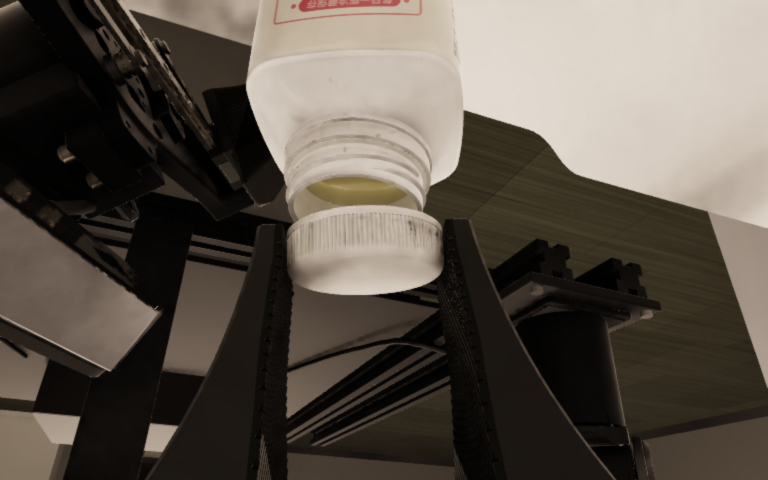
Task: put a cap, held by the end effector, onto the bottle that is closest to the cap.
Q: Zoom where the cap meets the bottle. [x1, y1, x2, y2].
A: [240, 60, 510, 330]
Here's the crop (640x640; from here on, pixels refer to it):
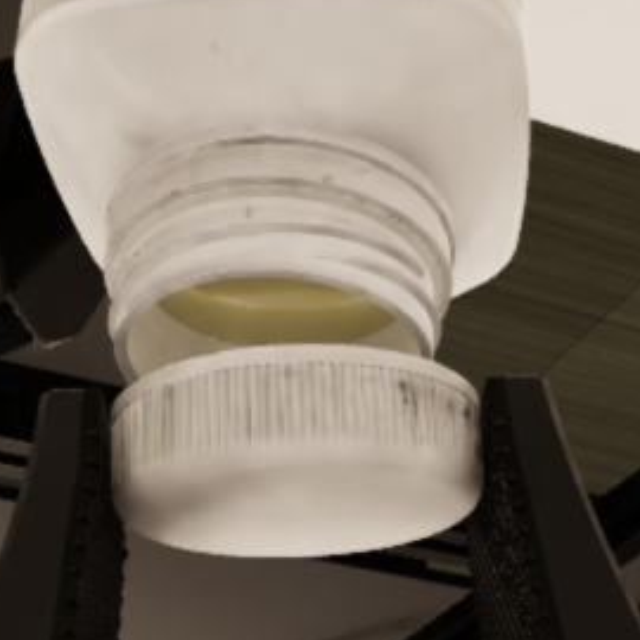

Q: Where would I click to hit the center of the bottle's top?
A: (274, 363)

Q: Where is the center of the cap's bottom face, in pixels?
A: (296, 413)

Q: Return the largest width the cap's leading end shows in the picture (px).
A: 367 px

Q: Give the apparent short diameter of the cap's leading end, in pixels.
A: 125 px

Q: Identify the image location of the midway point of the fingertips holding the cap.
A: (295, 425)

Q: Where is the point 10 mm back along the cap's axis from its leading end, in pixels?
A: (299, 502)

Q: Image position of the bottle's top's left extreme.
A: (112, 354)

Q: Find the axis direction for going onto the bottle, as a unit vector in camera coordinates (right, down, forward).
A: [0.03, -0.87, 0.49]

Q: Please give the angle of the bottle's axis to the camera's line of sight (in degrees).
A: 58°

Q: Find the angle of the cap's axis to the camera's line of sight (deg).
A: 70°

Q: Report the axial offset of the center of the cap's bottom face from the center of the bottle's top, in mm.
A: 5.8 mm

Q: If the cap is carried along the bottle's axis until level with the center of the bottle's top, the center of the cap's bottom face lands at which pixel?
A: (298, 368)

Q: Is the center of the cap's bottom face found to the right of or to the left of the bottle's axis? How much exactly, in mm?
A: right, 2.7 mm

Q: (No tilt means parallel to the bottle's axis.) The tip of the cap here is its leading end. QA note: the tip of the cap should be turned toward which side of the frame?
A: Right

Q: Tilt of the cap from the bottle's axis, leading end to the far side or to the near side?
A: near side
